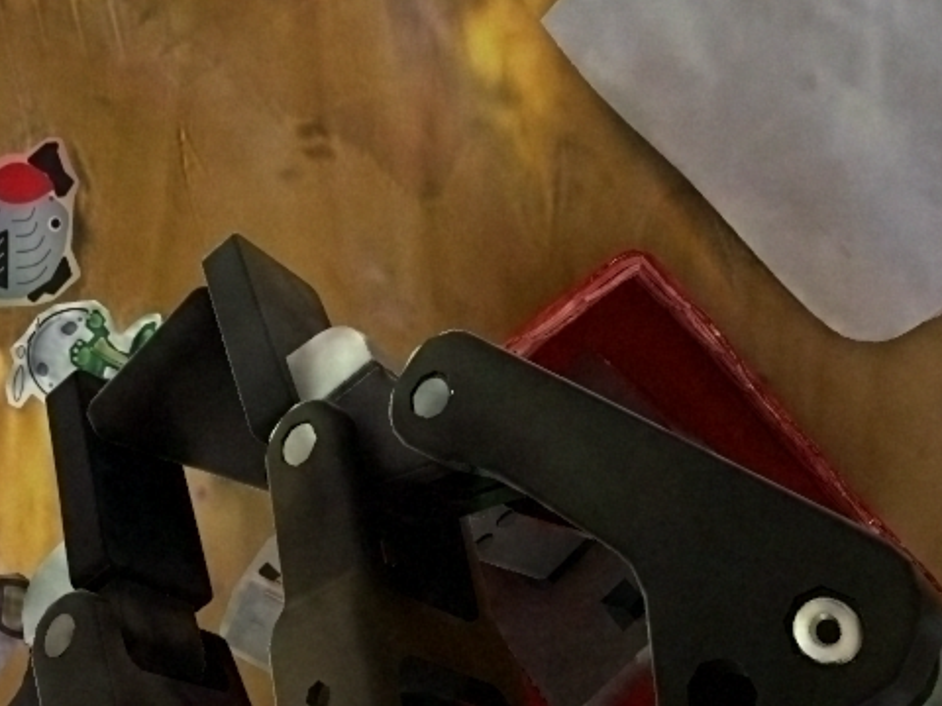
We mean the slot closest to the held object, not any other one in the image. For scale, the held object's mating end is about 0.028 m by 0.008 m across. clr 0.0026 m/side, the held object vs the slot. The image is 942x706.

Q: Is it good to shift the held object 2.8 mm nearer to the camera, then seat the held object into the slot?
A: Not yet. That move goes the wrong way. Tilt the held object's rear end 3° nearer to the camera, pivoting on its leading end. Move the held object 2.8 mm further from the camera. Then slide it straight in.
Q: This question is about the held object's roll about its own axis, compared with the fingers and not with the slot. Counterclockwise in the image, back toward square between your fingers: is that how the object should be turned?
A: No
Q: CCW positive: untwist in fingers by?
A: -9°
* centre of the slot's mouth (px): [567, 535]
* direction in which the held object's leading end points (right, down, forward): [0.51, 0.38, 0.77]
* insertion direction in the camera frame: [0.48, 0.36, 0.80]
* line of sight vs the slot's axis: 21°
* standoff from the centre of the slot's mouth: 4.2 mm
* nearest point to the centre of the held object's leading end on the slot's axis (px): [561, 533]
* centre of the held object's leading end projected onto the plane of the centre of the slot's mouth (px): [576, 538]
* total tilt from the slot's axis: 3°
